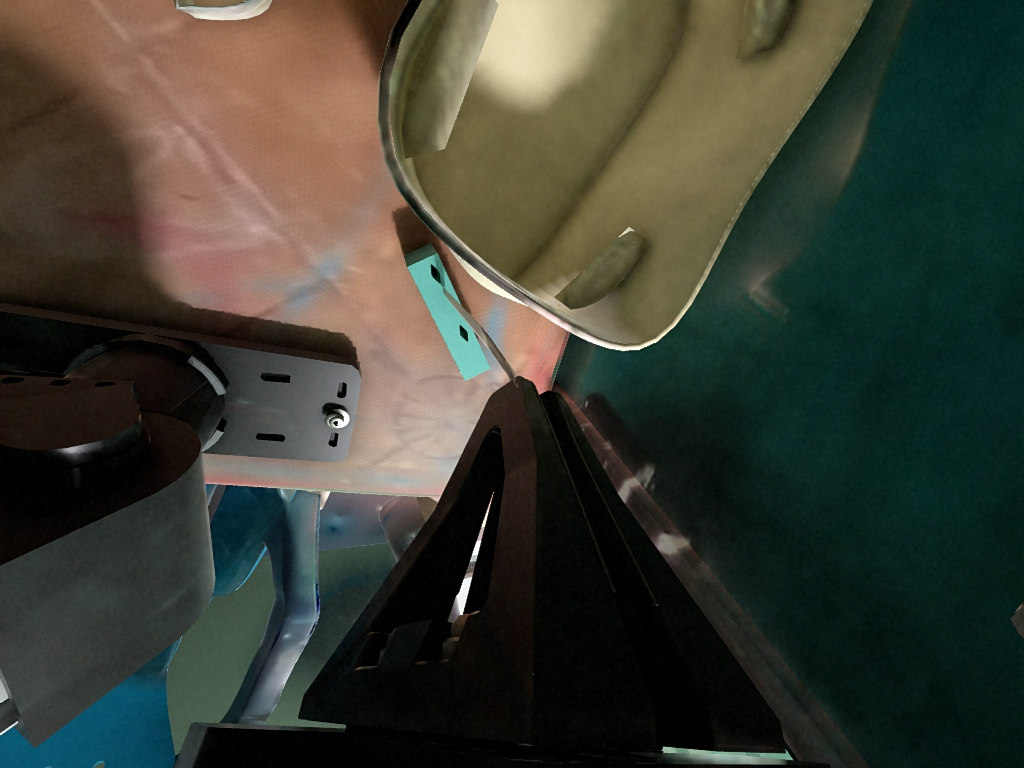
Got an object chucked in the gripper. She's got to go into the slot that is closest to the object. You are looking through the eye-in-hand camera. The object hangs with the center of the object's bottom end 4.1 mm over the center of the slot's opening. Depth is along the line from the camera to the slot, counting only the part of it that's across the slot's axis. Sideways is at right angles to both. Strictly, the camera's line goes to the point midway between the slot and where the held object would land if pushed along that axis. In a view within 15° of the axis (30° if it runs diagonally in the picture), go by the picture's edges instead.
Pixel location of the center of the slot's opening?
(435, 274)
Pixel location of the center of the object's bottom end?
(445, 292)
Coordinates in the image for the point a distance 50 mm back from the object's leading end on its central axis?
(461, 313)
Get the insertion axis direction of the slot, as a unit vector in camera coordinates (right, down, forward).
[-0.27, -0.44, 0.86]
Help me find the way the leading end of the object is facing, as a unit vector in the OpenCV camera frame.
[-0.28, -0.37, 0.89]
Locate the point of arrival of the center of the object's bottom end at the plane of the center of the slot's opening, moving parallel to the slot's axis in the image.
(444, 290)
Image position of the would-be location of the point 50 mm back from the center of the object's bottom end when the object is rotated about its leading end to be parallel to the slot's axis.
(460, 321)
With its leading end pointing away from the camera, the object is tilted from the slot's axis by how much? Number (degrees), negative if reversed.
3
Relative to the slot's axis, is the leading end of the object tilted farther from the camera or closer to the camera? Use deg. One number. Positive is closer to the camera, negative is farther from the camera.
-3
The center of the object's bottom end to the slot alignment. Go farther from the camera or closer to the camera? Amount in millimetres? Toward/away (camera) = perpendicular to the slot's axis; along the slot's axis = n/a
Closer, 9.7 mm
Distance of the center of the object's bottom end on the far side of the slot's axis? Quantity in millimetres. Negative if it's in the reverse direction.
9.7
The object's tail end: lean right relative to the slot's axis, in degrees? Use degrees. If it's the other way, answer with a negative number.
2
